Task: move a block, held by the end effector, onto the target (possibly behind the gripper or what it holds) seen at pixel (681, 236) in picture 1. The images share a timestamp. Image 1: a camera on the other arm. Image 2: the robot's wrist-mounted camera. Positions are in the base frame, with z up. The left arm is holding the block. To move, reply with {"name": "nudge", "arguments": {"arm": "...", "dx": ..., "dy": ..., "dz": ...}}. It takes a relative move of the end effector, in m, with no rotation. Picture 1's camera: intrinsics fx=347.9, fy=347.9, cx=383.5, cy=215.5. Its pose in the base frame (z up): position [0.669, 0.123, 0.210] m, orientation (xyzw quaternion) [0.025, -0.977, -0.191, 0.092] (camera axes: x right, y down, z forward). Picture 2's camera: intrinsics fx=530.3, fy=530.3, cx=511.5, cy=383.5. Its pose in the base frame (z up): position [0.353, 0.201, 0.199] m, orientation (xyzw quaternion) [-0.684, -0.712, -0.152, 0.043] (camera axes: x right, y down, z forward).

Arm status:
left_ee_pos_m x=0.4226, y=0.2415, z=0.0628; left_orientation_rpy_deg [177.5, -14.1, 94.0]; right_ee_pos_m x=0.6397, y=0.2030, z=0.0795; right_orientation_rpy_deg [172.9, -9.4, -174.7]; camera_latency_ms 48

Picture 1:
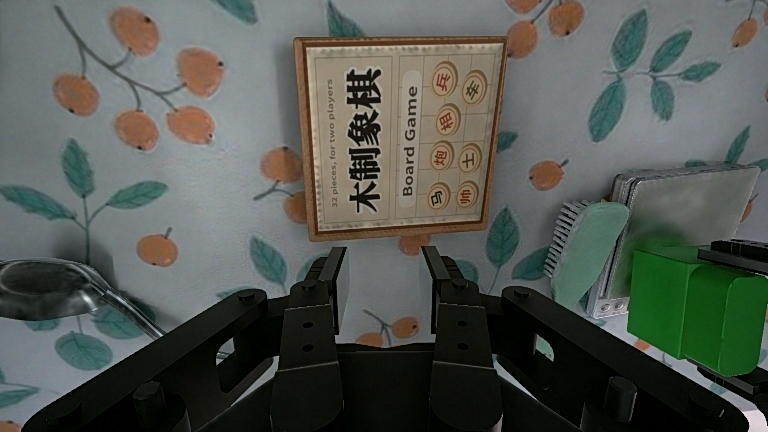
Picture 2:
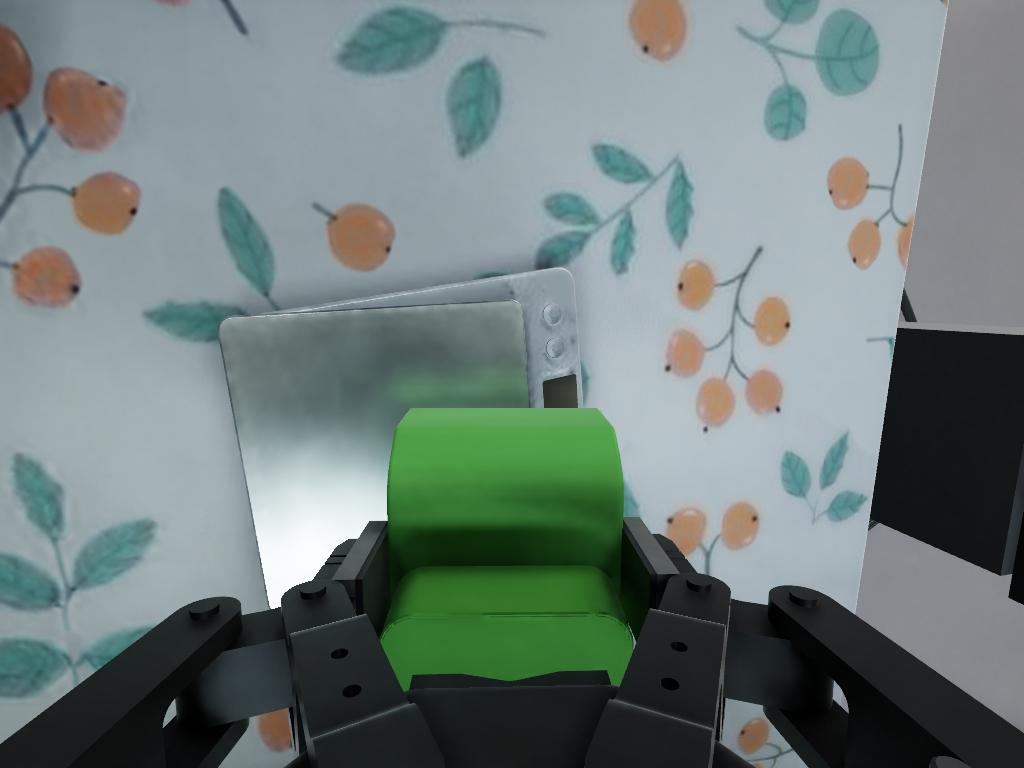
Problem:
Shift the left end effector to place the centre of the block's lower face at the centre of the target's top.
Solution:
{"name": "nudge", "arguments": {"arm": "left", "dx": -0.0122, "dy": -0.0345, "dz": -0.0145}}
